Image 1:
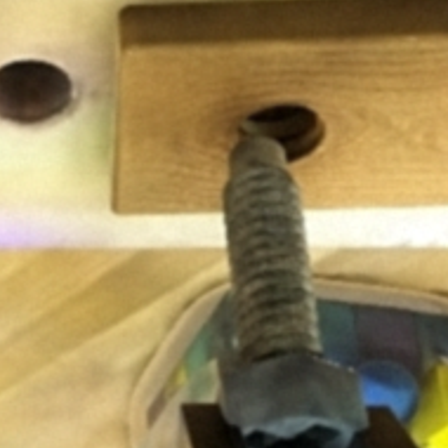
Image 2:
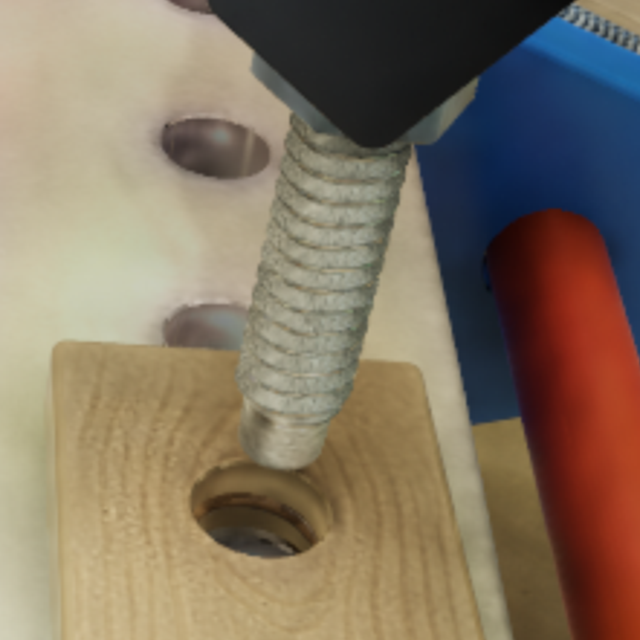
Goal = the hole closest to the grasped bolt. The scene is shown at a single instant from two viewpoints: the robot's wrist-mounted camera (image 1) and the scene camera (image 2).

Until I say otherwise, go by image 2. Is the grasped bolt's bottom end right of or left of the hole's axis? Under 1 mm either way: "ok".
ok
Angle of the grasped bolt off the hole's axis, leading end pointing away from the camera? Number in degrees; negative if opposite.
-1
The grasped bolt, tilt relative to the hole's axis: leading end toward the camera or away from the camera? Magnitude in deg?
Toward, 1 degree
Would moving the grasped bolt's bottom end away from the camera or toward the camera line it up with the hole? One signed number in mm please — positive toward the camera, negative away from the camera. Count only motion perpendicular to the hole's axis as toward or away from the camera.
5
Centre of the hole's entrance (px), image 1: [279, 136]
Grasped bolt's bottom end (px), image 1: [255, 153]
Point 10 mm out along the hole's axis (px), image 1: [286, 187]
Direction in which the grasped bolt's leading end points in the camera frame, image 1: [0.02, -0.86, 0.51]
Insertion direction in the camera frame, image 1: [0.01, -0.87, 0.50]
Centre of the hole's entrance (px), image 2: [261, 507]
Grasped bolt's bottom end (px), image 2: [278, 446]
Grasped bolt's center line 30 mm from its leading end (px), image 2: [336, 194]
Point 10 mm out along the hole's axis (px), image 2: [277, 430]
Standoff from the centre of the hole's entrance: 4 mm
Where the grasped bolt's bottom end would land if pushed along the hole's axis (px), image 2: [271, 479]
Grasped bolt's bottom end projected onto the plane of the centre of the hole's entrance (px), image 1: [252, 131]
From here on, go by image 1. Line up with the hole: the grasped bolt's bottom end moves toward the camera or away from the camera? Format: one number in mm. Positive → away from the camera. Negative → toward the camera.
2
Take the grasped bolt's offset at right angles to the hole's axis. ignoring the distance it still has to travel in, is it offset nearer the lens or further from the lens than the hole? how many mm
nearer the lens, 2 mm
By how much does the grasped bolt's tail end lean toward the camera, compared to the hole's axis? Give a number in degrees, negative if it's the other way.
1
